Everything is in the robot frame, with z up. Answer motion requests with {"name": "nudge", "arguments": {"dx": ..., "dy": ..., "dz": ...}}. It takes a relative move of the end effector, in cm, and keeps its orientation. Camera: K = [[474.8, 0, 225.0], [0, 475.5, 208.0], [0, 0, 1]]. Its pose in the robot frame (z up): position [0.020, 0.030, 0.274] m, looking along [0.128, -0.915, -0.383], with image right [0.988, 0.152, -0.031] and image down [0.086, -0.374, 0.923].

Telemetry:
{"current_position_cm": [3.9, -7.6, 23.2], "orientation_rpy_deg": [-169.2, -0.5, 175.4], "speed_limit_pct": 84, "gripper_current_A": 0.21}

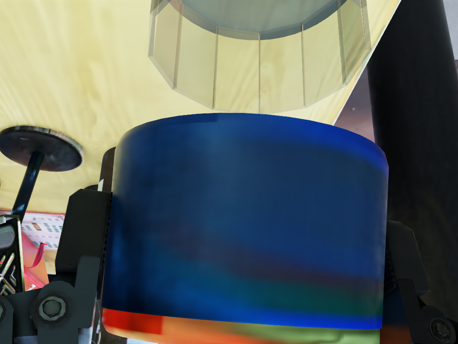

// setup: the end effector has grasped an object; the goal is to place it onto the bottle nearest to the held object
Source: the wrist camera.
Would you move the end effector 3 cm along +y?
{"name": "nudge", "arguments": {"dx": 0.0, "dy": 3.0, "dz": 0.0}}
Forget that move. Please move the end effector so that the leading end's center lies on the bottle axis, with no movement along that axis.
{"name": "nudge", "arguments": {"dx": 0.1, "dy": 0.5, "dz": 0.0}}
